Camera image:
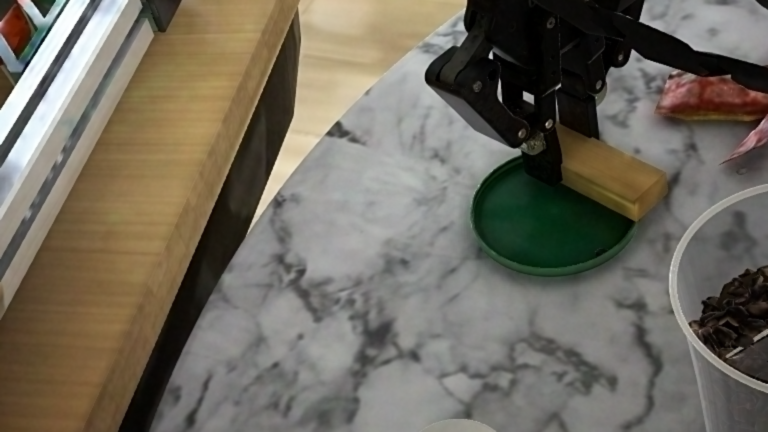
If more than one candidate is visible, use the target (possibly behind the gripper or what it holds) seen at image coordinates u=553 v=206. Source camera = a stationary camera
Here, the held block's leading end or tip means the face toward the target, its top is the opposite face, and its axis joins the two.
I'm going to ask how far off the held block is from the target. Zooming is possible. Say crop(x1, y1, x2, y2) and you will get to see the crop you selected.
crop(358, 0, 768, 410)
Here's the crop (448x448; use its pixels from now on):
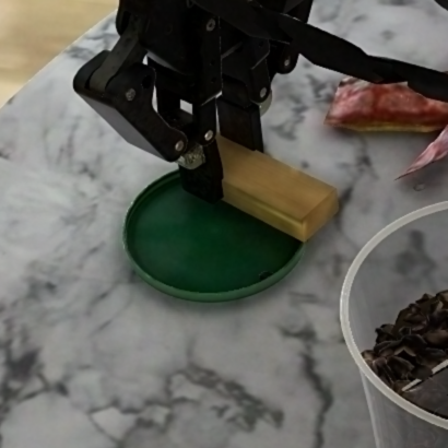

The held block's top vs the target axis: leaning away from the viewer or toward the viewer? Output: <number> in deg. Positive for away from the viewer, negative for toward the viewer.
+1

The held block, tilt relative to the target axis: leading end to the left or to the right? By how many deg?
2° right

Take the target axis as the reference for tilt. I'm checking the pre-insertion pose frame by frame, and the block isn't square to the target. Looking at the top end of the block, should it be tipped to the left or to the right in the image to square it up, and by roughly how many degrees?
To the right, about 2°

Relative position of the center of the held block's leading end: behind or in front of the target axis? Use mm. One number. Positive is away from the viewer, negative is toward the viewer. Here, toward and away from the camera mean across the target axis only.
+14

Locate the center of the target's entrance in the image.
[213, 225]

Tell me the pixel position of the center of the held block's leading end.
[257, 194]

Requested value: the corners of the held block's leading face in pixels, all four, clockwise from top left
[180, 179], [215, 150], [339, 210], [304, 243]

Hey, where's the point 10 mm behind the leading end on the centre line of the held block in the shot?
[255, 179]

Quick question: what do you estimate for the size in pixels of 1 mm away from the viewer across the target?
1.5

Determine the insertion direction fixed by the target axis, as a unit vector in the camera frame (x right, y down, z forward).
[0.19, 0.68, 0.71]

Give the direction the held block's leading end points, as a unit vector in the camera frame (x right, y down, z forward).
[0.22, 0.70, 0.68]

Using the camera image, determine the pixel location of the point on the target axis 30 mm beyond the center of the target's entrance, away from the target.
[207, 179]

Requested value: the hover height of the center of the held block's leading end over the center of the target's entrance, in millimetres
3

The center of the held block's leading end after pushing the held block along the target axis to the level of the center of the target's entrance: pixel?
[257, 198]

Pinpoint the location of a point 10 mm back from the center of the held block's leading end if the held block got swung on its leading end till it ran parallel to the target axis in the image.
[256, 179]
